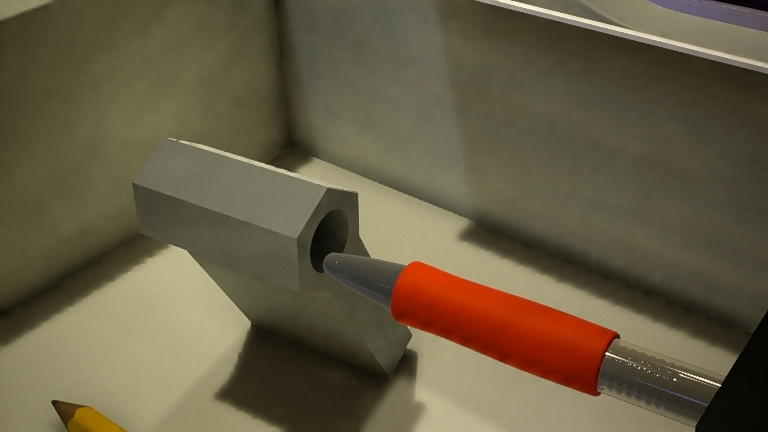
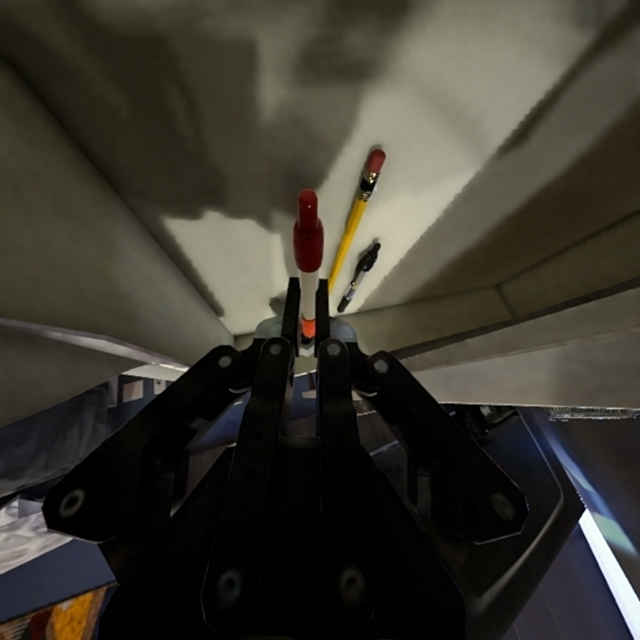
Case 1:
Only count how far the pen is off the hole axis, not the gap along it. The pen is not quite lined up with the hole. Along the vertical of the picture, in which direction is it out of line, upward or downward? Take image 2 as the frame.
Upward
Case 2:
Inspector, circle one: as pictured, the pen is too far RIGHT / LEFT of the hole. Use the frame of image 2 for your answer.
Right
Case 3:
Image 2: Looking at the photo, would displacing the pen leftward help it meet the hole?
Yes
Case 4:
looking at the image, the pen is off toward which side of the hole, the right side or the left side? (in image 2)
the right side
